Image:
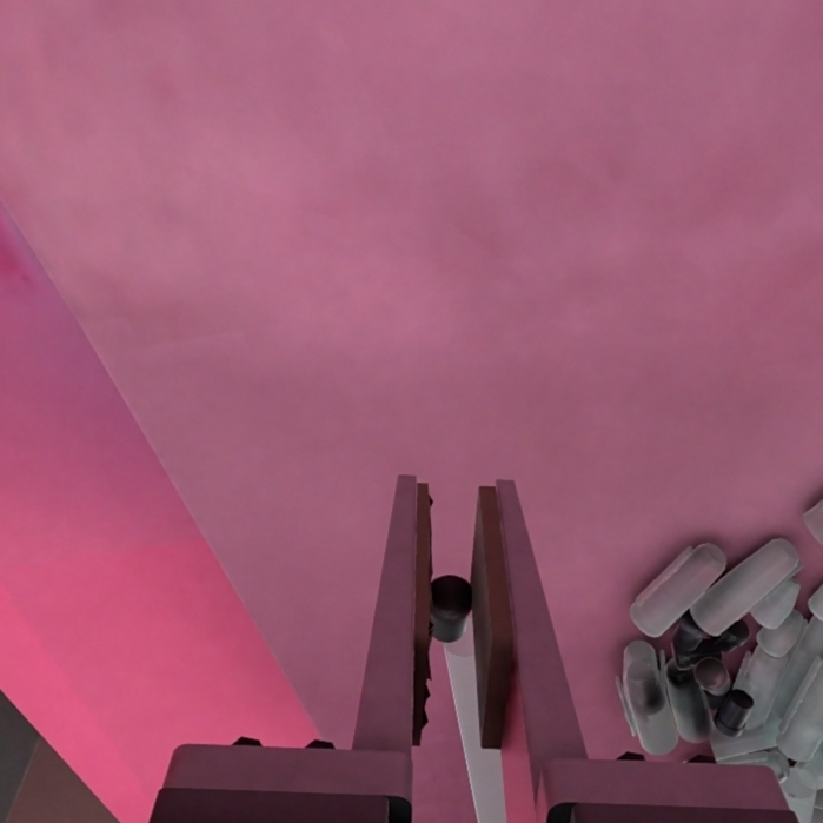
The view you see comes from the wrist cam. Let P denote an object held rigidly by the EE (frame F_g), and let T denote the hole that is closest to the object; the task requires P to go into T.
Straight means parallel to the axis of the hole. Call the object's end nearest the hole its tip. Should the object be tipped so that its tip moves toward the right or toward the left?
Its tip should move toward the right.
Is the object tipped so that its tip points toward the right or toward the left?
Its tip points toward the left.
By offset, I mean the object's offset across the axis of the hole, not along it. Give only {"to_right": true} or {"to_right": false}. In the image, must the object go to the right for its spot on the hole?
{"to_right": true}
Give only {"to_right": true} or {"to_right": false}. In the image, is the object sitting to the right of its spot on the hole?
{"to_right": false}
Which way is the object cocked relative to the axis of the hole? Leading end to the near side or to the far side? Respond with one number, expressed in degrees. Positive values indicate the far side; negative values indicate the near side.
13
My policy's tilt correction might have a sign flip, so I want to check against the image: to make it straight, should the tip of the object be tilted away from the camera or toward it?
The tip should be tilted toward the camera.
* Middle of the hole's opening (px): (467, 636)
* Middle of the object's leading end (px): (447, 626)
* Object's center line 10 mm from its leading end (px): (449, 597)
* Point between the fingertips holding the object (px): (452, 532)
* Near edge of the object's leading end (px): (449, 642)
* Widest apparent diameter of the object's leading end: 38 px
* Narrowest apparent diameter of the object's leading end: 33 px
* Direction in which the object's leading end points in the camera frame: [-0.04, 0.68, 0.74]
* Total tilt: 16°
